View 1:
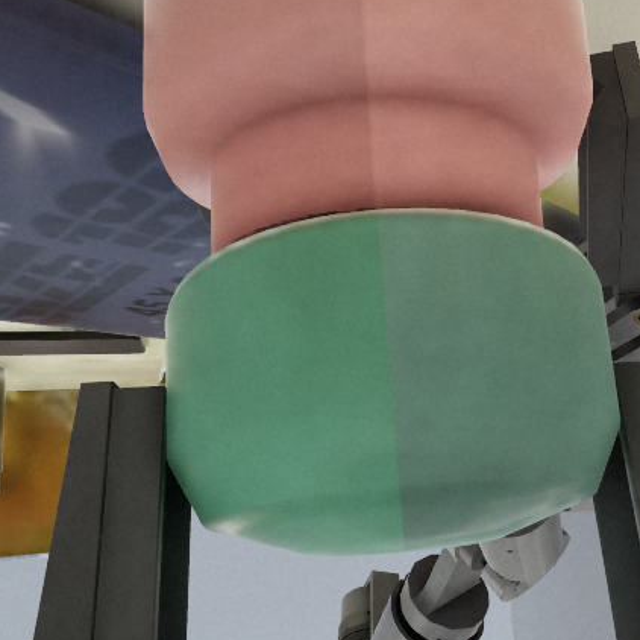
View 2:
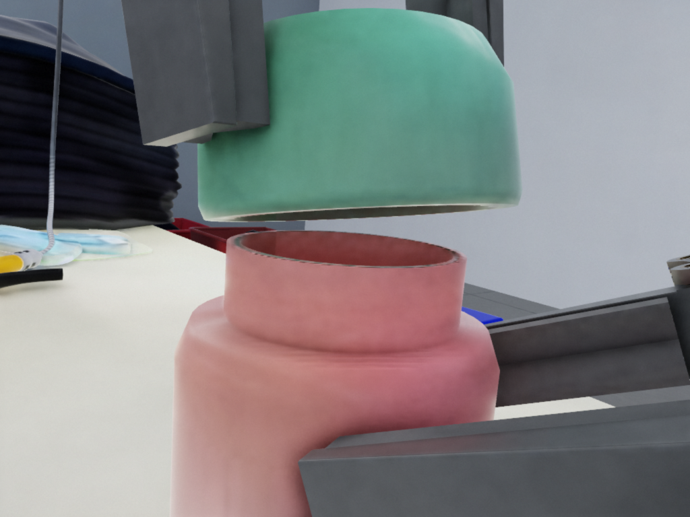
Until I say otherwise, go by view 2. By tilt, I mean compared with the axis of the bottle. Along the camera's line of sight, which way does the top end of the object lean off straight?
Away from the camera

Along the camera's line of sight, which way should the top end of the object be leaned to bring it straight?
Toward the camera

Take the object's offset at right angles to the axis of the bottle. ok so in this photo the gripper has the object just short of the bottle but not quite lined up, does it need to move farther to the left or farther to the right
farther to the left

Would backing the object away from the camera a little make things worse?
No

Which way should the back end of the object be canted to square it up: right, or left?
It should be canted right.

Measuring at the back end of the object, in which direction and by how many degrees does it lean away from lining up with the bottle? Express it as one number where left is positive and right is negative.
+7°
